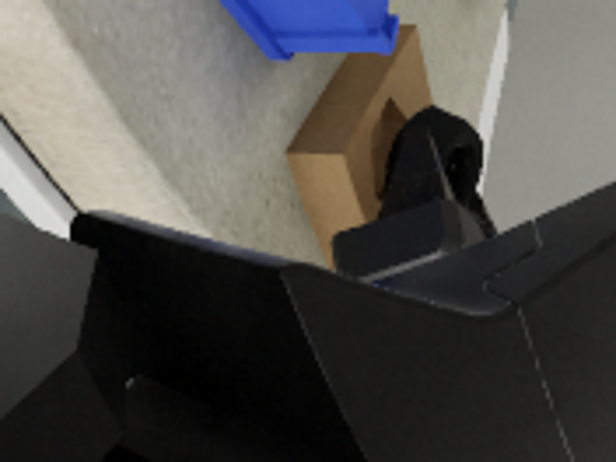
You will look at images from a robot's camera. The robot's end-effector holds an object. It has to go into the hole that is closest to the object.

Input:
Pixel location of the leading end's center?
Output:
(415, 156)
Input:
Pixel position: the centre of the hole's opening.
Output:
(392, 157)
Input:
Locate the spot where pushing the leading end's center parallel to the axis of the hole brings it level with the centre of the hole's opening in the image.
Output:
(393, 155)
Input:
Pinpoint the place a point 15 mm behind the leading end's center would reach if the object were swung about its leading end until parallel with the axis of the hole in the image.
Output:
(440, 157)
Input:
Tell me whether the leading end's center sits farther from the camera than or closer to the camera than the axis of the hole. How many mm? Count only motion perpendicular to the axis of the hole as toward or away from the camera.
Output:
Unclear from this view: somewhere between 17 mm closer and 5 mm farther. A closer look or another angle would help.
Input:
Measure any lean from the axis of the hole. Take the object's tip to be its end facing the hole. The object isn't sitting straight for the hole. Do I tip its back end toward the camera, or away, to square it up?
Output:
Away
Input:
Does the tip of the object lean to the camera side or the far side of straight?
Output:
It leans to the far side, by 13°.
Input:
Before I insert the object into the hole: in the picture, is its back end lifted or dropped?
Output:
Dropped
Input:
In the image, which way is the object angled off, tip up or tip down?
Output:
Tip up
